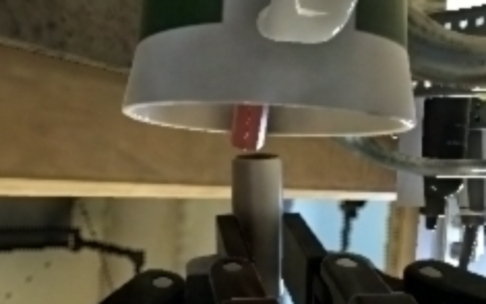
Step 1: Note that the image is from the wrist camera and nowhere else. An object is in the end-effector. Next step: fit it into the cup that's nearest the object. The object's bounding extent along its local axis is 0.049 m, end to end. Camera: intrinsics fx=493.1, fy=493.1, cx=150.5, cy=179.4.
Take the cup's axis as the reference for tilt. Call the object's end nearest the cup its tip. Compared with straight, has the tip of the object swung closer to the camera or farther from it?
closer

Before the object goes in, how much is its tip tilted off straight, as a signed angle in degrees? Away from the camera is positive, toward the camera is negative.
-10°

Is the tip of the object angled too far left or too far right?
Too far left

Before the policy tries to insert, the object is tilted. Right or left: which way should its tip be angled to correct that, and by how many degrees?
Right, 4 degrees

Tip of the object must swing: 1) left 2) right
2
